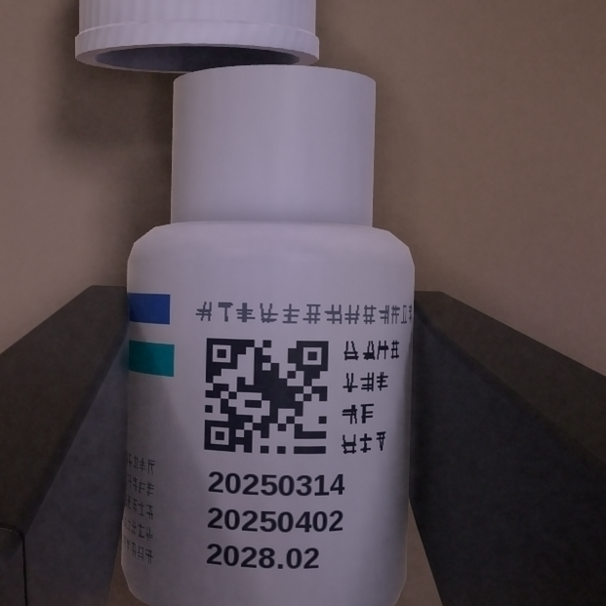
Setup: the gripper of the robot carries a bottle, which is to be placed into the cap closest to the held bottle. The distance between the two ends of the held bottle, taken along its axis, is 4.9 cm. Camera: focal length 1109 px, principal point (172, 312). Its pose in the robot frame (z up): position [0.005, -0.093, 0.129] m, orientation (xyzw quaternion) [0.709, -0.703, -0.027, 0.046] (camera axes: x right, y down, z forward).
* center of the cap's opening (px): (196, 60)
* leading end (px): (273, 84)
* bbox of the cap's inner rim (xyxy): [93, 45, 300, 71]
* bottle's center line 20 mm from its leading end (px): (268, 296)
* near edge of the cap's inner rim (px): (193, 45)
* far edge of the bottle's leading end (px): (270, 101)
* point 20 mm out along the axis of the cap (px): (194, 255)
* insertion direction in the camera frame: [0.01, -0.99, -0.10]
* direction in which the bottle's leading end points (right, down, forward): [0.02, -1.00, -0.03]
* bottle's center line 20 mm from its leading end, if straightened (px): (270, 295)
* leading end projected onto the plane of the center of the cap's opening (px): (274, 49)
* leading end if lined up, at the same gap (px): (196, 92)

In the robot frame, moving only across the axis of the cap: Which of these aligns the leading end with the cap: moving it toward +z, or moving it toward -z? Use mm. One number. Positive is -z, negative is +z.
+9.0

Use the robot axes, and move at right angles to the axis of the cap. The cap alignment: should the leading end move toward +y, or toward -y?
+y

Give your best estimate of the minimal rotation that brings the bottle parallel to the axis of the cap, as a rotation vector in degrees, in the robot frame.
[0, -4, 1]

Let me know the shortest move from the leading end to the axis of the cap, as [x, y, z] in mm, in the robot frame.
[0.0, 6.9, -9.0]

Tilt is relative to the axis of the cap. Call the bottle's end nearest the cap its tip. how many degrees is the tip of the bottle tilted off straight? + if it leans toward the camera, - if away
-4°

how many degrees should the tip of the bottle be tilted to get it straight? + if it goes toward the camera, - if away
+4°

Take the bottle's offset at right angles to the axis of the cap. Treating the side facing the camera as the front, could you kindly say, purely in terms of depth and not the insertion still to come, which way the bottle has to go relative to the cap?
Toward the back

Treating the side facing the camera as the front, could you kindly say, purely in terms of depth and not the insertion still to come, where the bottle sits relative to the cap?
In front of it

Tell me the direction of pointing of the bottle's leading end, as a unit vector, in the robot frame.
[1.00, -0.01, -0.08]

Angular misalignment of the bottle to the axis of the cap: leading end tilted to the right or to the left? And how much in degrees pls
0°
